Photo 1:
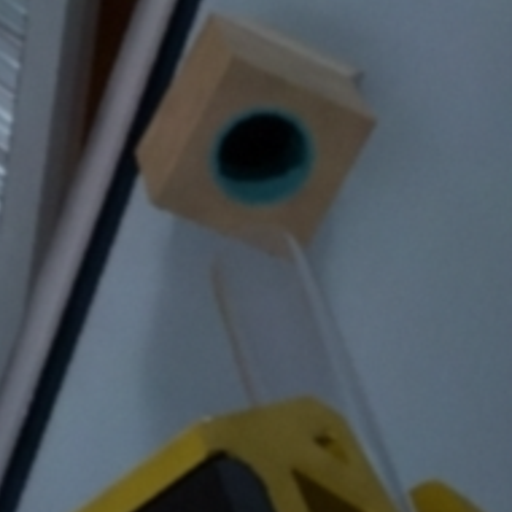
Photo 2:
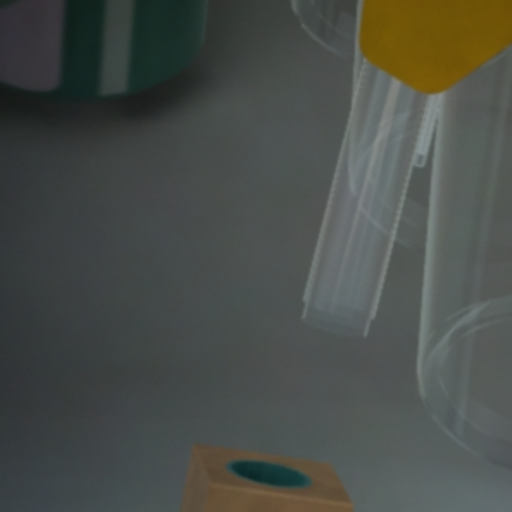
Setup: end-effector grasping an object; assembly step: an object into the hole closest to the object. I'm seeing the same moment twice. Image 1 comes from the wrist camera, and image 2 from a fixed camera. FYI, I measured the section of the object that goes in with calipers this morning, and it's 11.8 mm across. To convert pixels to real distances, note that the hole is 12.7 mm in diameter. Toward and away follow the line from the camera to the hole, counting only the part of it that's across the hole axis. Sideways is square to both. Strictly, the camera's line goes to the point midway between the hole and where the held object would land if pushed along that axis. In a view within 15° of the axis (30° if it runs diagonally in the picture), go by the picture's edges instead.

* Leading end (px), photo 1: (255, 262)
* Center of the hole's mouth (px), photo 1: (262, 157)
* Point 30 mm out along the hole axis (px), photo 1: (306, 249)
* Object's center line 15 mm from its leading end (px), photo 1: (280, 327)
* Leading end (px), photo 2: (334, 327)
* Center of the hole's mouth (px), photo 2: (269, 473)
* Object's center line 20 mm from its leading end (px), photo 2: (364, 208)
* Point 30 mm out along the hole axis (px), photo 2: (304, 297)
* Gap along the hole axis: 26.6 mm
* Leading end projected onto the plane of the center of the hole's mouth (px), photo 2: (302, 484)
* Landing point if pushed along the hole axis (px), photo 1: (223, 178)
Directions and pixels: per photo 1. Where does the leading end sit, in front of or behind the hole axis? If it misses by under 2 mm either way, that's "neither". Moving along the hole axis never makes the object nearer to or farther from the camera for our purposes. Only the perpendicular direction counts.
neither
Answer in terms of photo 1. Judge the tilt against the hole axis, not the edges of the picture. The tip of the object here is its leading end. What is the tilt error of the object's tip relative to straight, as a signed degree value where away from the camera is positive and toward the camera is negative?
-4°
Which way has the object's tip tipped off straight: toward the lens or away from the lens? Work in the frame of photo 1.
Toward the lens, by 4°.
